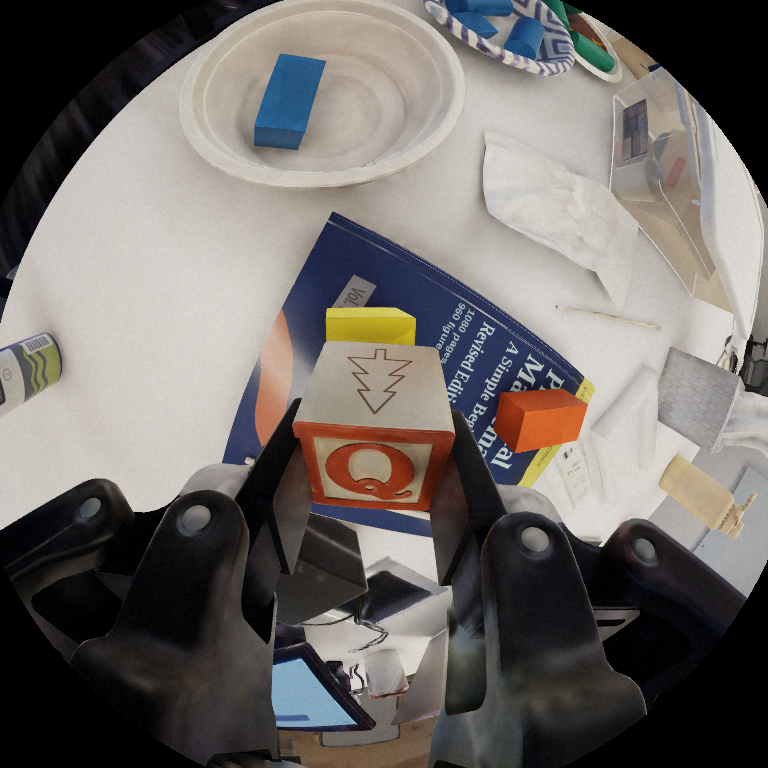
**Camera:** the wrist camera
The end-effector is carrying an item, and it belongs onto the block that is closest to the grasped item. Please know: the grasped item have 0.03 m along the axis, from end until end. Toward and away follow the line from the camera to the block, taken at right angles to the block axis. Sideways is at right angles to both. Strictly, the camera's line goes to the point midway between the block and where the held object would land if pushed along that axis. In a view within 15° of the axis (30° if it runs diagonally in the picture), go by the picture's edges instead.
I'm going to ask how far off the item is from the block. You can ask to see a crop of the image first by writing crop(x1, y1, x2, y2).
crop(280, 290, 500, 510)
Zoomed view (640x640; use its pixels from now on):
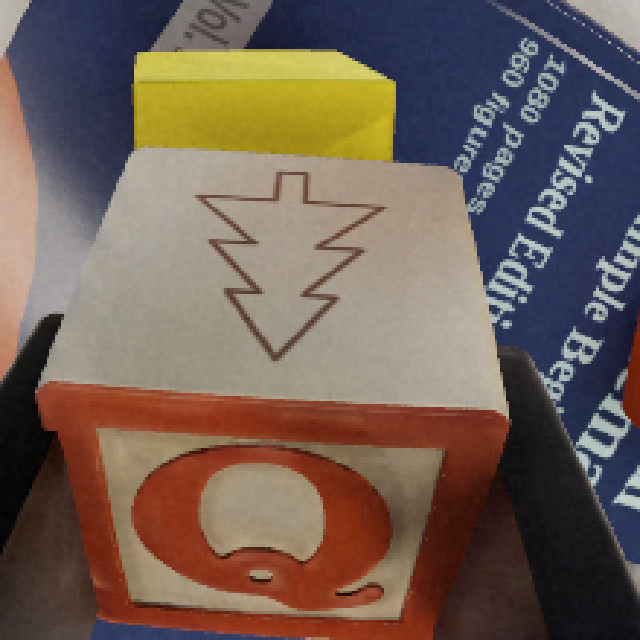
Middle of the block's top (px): (265, 212)
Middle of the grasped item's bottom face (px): (288, 284)
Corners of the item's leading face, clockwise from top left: (129, 141), (463, 162), (418, 399), (147, 381)
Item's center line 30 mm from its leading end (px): (267, 538)
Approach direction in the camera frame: [-0.19, -0.36, 0.92]
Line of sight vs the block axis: 19°
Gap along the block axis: 15.8 mm
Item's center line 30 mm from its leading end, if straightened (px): (365, 450)
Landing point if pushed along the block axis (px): (265, 233)

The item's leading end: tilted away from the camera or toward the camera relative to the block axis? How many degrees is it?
Toward, 10°

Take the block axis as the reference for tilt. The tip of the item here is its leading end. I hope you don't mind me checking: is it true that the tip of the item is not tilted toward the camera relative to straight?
No

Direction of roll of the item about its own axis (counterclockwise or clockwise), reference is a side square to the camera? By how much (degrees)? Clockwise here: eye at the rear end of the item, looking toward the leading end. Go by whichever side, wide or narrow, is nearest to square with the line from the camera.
Counterclockwise, 1°

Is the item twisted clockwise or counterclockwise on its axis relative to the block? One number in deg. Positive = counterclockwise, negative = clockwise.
0

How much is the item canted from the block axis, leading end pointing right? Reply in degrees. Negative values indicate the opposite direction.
18

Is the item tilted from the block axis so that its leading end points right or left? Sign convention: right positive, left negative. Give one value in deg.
18

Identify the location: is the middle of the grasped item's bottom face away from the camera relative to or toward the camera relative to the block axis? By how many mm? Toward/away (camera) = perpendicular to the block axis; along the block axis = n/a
Away, 2.2 mm

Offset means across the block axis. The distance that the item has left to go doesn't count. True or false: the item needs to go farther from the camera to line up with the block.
False

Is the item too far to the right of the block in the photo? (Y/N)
N
